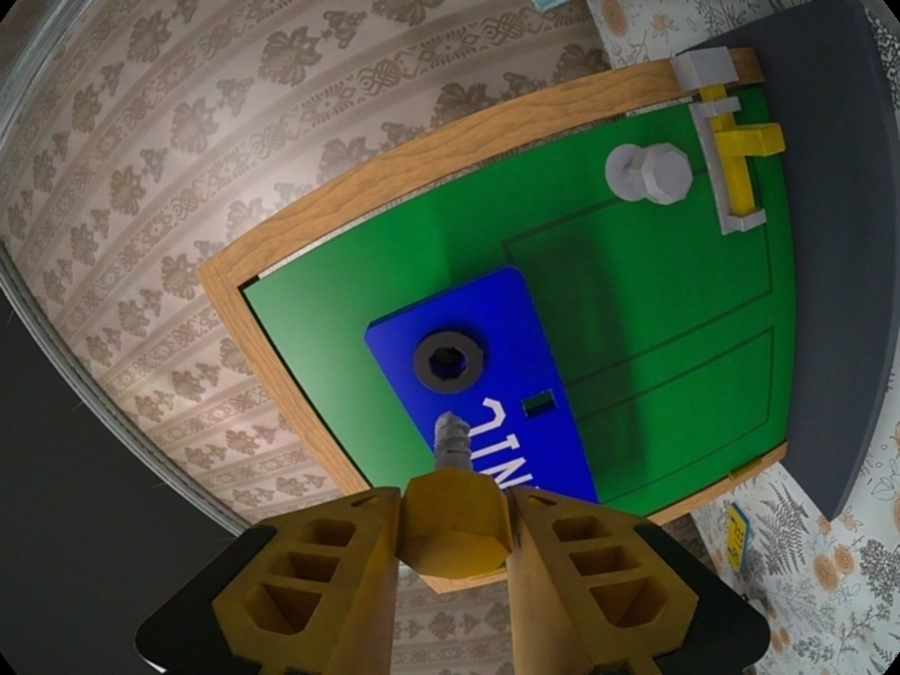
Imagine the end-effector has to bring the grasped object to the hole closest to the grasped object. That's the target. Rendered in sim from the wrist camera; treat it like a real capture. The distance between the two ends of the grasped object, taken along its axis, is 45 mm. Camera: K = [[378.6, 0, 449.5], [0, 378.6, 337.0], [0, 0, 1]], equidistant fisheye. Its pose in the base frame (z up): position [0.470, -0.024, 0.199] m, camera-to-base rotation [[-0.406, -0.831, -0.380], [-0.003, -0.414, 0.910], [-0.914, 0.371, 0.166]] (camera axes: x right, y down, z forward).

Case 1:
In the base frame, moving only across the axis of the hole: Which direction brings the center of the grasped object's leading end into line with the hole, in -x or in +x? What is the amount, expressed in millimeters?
8 mm +x
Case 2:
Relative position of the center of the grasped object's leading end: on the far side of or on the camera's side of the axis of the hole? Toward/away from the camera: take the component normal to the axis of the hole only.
far side
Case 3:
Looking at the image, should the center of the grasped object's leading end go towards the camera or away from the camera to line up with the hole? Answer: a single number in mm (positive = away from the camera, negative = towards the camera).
-8
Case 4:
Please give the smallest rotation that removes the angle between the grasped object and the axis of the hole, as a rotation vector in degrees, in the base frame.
[2, 0, 6]
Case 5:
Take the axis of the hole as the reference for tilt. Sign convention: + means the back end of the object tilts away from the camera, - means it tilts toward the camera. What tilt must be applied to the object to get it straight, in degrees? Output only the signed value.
-6
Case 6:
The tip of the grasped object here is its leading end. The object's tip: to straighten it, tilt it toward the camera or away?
Away, by 6°.
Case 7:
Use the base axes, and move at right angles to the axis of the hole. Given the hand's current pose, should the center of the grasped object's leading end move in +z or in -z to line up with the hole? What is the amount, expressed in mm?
2 mm -z
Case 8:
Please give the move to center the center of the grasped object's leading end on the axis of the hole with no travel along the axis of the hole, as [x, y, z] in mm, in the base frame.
[8.0, 0.1, -2.0]
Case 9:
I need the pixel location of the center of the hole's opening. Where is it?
[448, 364]
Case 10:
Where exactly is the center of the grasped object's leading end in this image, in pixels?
[452, 422]
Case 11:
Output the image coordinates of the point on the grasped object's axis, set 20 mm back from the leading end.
[452, 473]
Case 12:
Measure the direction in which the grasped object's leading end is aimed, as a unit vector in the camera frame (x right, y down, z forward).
[0.00, -0.50, 0.87]
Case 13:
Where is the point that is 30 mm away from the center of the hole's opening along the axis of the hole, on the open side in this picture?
[447, 415]
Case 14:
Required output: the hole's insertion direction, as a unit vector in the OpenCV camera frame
[0.00, -0.40, 0.92]
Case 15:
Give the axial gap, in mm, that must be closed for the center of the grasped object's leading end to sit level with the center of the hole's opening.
22 mm
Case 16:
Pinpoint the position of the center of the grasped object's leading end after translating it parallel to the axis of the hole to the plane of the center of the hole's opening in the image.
[452, 384]
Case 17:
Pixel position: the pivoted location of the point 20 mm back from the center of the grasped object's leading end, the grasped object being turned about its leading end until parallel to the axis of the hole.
[452, 467]
